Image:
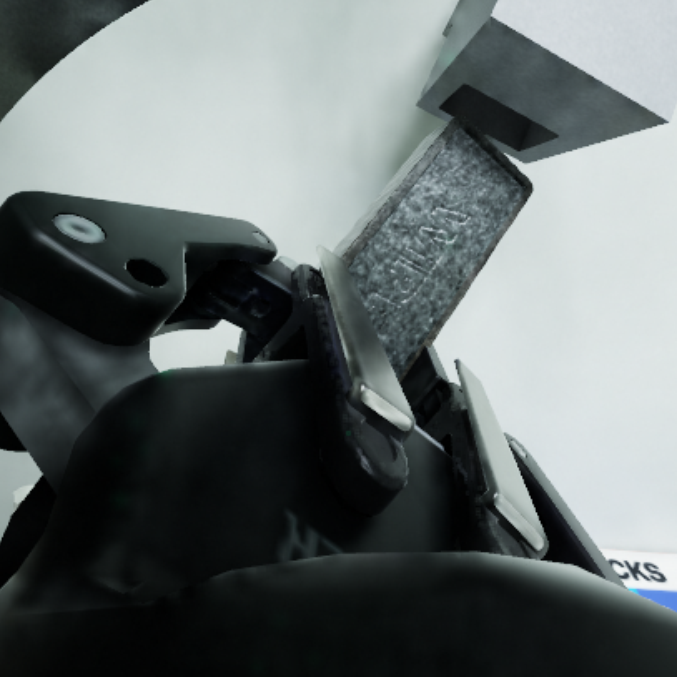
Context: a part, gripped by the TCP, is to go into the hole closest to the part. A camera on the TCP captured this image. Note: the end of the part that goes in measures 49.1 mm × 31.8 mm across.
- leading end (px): (480, 157)
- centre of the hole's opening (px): (494, 121)
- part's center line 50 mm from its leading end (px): (419, 239)
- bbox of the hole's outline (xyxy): [437, 82, 561, 151]
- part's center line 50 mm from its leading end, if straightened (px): (439, 254)
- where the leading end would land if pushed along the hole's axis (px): (495, 121)
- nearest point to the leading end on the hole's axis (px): (479, 156)

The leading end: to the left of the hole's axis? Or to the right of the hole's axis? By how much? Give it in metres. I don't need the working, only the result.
right, 0.0002 m

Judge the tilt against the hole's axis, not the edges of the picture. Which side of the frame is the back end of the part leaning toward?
Left

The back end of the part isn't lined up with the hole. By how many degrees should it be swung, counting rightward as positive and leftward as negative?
+12°

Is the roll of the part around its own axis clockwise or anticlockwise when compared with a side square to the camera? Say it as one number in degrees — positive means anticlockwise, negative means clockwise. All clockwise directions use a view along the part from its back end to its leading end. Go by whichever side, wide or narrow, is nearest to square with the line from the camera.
-18

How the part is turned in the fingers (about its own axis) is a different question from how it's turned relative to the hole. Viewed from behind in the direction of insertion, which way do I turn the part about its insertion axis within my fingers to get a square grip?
Anticlockwise

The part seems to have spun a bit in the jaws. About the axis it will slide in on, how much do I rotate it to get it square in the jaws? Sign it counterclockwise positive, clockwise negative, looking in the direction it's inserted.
3°

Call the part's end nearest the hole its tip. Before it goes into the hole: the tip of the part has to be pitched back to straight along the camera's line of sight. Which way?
Toward the lens

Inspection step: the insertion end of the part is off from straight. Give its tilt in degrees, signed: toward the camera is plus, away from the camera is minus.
-11°
